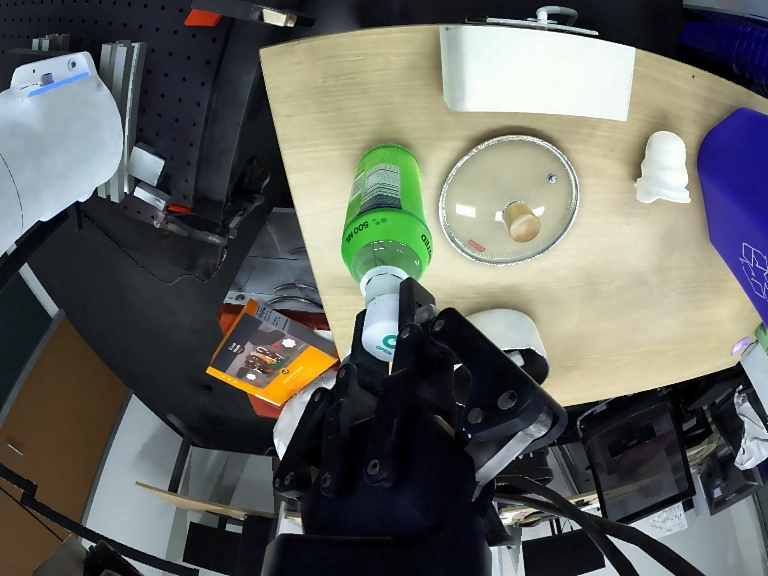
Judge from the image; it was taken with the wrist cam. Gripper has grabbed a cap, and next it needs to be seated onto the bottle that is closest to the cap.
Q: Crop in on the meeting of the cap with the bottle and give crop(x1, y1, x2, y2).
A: crop(340, 250, 470, 380)
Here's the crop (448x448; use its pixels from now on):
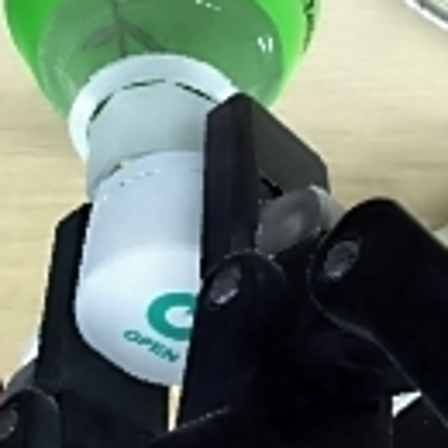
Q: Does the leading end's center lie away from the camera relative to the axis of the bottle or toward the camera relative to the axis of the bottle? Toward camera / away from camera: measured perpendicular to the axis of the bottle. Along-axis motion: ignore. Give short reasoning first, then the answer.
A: Leading end at [186, 224], bottle at [158, 200]
Gap along the axis ≈ 15.0 mm
Pushed straight on, it lands at [186, 158]
Its miss has a component of 41.8 px toward the camera
Scale that way ≈ 4.28 px/mm
Offset = 41.8 / 4.28 = 9.8 mm
Answer: toward
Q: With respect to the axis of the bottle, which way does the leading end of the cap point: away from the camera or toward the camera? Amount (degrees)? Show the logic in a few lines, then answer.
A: Leading end at [186, 224]
20 mm back along its center line: [176, 318]
If it were straight, that would be at [186, 326]
The difference has a component of 7.1 px toward the camera
At about 4.35 px/mm, that's 7.1 / 4.35 = 1.6 mm
Its back end leans asin(1.6 / 20) = 5° that way, so its leading end points away from the camera
Answer: 5° away
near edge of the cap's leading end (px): [188, 149]
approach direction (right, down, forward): [0.02, -0.67, 0.74]
